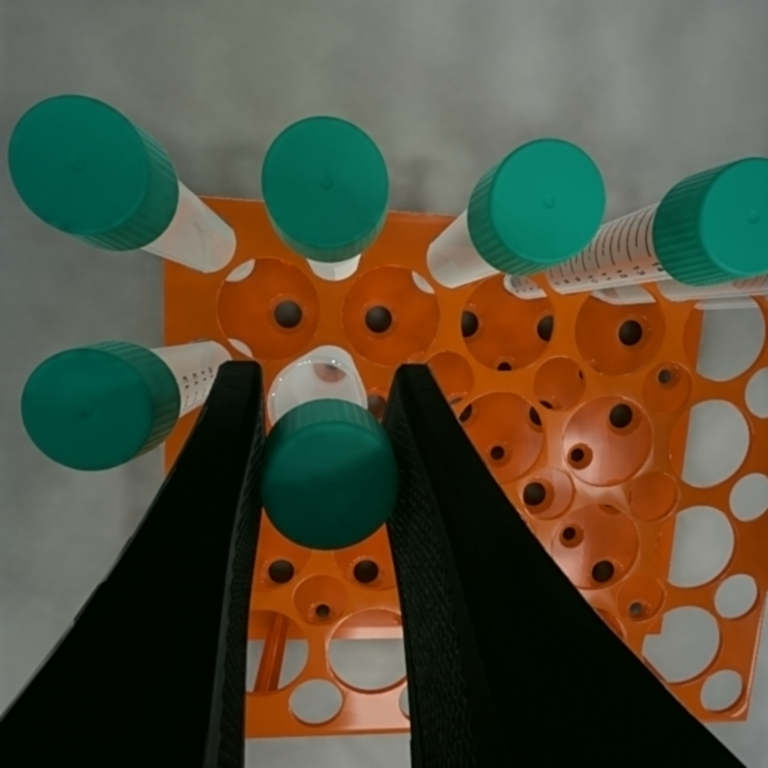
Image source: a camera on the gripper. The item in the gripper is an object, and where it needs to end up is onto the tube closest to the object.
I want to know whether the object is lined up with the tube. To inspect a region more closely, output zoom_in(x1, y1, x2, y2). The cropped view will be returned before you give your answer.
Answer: zoom_in(200, 250, 510, 560)
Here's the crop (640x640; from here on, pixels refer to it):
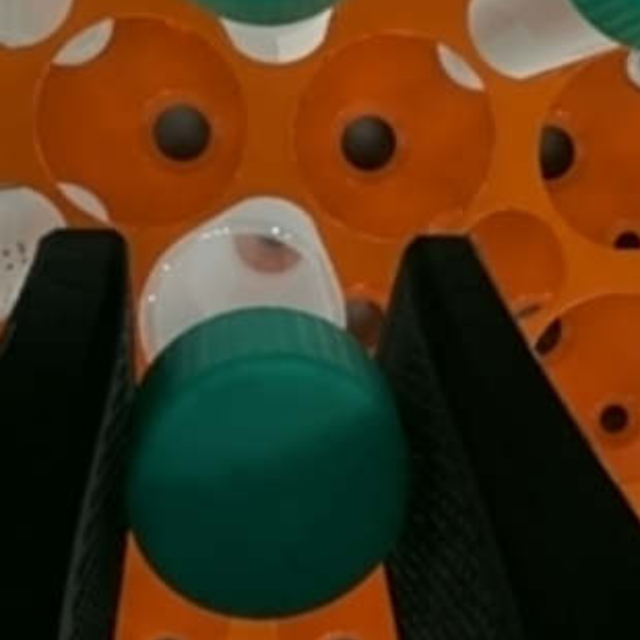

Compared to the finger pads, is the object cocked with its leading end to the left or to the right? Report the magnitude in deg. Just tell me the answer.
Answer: 0 degrees

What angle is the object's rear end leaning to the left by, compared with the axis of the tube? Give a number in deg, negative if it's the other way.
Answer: -5

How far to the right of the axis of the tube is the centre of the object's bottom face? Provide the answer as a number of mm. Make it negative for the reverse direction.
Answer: 2

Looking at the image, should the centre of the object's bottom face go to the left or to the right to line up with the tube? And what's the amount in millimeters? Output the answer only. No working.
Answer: left, 2 mm

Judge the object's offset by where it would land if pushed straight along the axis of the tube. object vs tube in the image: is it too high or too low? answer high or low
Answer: low

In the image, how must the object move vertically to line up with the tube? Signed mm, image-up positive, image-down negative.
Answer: +9 mm

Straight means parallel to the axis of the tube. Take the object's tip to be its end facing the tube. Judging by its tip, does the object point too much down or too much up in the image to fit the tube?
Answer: up

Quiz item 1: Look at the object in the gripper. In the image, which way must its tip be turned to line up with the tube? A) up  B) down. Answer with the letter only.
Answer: B
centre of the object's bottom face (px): (263, 434)
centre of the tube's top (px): (243, 321)
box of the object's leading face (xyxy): [126, 305, 394, 556]
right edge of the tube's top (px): (346, 319)
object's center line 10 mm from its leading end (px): (271, 486)
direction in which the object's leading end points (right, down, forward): [-0.18, -0.20, 0.96]
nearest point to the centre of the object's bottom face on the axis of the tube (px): (242, 324)
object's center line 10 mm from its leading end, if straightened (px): (259, 476)
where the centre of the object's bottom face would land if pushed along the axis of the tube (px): (264, 428)
